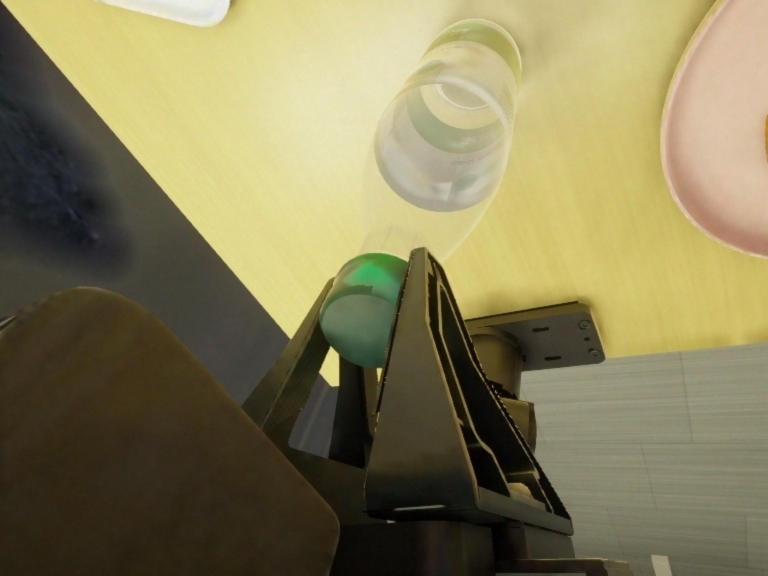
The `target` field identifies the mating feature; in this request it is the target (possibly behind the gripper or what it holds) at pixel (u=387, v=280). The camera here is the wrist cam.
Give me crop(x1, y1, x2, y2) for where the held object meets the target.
crop(280, 200, 460, 380)
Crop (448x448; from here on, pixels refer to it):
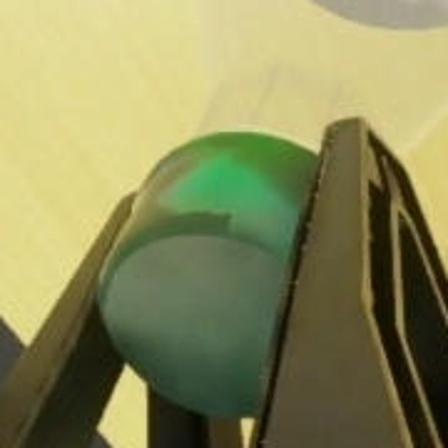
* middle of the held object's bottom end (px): (254, 240)
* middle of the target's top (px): (268, 200)
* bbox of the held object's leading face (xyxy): [135, 131, 378, 337]
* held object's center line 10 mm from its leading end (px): (235, 287)
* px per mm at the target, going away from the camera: 5.5
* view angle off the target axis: 44°
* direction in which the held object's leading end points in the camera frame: [0.22, -0.55, 0.80]
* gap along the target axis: 5 mm
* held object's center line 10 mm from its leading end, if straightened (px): (232, 295)
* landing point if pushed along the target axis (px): (265, 213)

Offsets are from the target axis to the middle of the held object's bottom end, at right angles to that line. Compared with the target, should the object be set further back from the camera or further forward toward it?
Further forward

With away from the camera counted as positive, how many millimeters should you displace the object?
-2 mm

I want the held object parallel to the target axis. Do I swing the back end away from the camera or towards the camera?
away

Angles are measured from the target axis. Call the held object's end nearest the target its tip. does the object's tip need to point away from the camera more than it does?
no

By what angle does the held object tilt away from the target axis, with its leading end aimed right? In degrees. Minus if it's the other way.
0
